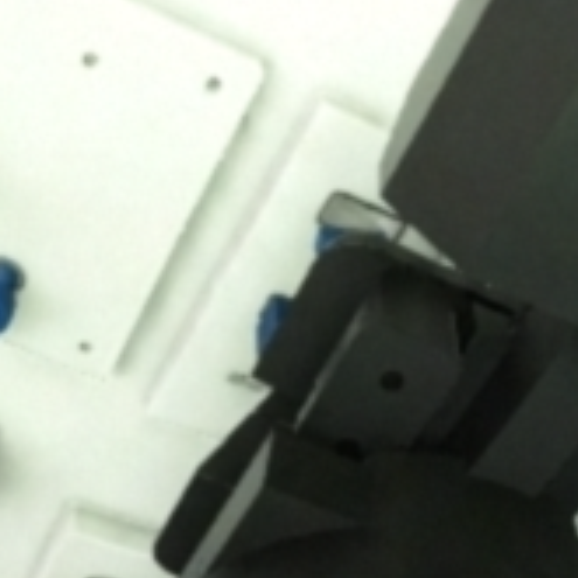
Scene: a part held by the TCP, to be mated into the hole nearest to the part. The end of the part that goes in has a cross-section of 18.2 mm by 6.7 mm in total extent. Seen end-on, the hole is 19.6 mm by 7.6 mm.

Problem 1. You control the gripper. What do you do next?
Tilt the part's rear end 7.7° to the left and 2.3° toward the viewer, pivoting on its leading end. Turn it 16.3° clockwise, as seen from its rear end. Shift the part 4.4 mm to the right and 2.6 mm toward the viewer. Then guide it straight in.
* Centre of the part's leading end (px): (349, 239)
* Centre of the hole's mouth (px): (362, 221)
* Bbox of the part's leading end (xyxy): [313, 226, 385, 252]
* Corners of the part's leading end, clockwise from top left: (318, 226), (385, 230), (379, 252), (313, 248)
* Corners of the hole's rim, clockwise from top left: (337, 196), (401, 224), (387, 246), (323, 219)
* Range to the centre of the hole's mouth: 21.0 cm
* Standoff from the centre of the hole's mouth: 3.0 mm
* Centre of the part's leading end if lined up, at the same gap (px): (364, 227)
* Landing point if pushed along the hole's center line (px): (348, 233)
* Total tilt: 8.0°
